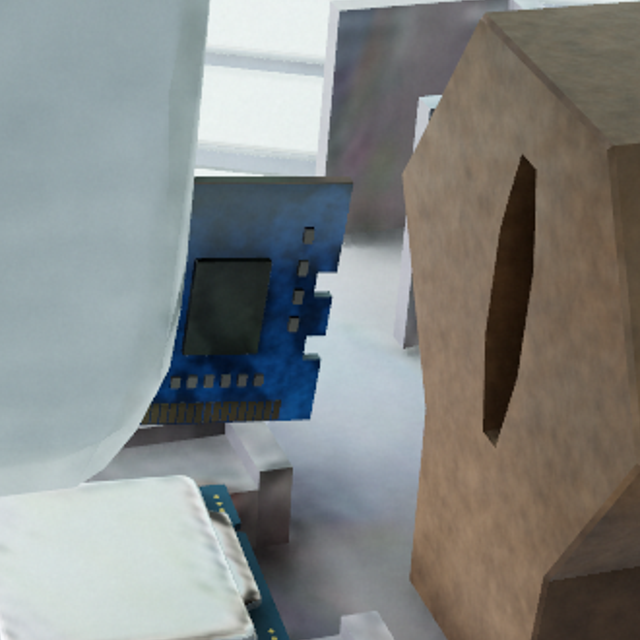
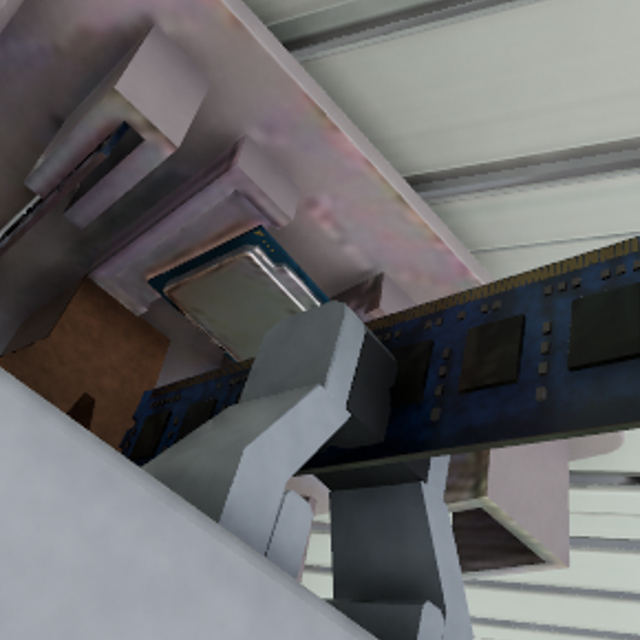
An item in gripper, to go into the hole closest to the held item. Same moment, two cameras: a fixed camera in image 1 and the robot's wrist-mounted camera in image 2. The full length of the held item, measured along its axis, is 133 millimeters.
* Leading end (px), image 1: x=329, y=301
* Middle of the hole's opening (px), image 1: x=508, y=305
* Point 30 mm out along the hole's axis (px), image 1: x=252, y=337
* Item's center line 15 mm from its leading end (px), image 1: x=198, y=303
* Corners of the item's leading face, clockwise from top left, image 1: x=349, y=178, x=353, y=184, x=310, y=418, x=307, y=411
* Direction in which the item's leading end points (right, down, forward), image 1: [0.94, -0.03, 0.34]
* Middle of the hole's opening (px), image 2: x=63, y=452
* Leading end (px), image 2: x=122, y=445
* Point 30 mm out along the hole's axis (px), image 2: x=133, y=421
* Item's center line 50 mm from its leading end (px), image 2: x=281, y=408
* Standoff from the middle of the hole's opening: 1.95 cm
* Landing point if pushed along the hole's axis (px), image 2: x=78, y=463
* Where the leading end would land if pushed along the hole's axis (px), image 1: x=491, y=282

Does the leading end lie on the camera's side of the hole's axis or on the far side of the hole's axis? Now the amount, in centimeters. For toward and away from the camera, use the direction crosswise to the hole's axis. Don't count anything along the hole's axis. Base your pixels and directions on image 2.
Far side, 0.28 cm

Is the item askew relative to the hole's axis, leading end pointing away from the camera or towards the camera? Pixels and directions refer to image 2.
Away

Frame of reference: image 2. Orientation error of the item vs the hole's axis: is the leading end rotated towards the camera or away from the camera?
Away

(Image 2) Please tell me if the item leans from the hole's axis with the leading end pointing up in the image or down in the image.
Up

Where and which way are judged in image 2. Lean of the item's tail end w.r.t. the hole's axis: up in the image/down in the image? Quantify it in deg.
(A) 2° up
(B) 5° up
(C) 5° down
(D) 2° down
C

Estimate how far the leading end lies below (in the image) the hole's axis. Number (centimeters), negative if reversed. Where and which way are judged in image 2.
0.39

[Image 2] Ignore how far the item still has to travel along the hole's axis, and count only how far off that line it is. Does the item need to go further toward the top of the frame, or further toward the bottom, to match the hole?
Further toward the top
